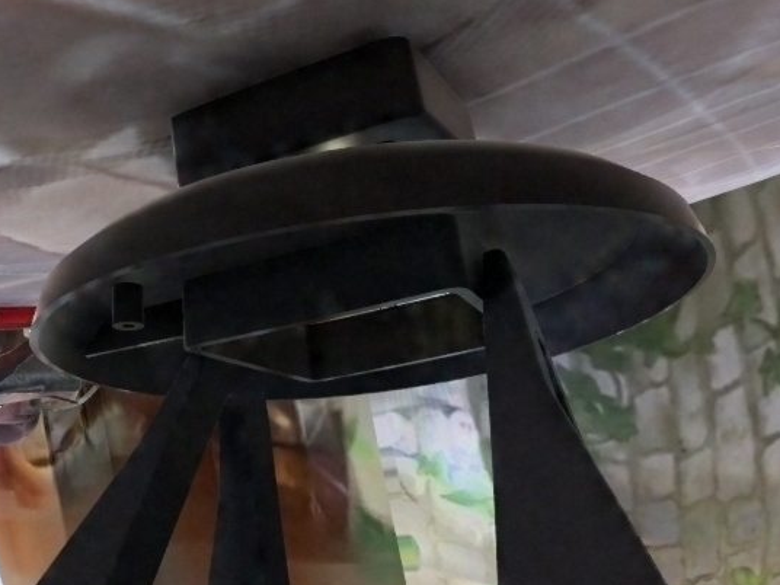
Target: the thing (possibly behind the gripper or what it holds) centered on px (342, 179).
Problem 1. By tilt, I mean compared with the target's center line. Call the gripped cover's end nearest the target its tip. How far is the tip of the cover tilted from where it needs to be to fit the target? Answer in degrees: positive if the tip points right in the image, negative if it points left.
+4°
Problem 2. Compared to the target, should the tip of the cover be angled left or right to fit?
Left.
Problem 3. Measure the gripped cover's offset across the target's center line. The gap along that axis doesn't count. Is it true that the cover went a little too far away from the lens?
Yes
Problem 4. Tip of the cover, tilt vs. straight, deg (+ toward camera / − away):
-9°
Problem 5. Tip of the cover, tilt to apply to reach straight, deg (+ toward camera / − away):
9°
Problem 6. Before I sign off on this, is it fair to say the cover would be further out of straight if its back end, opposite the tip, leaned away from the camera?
No
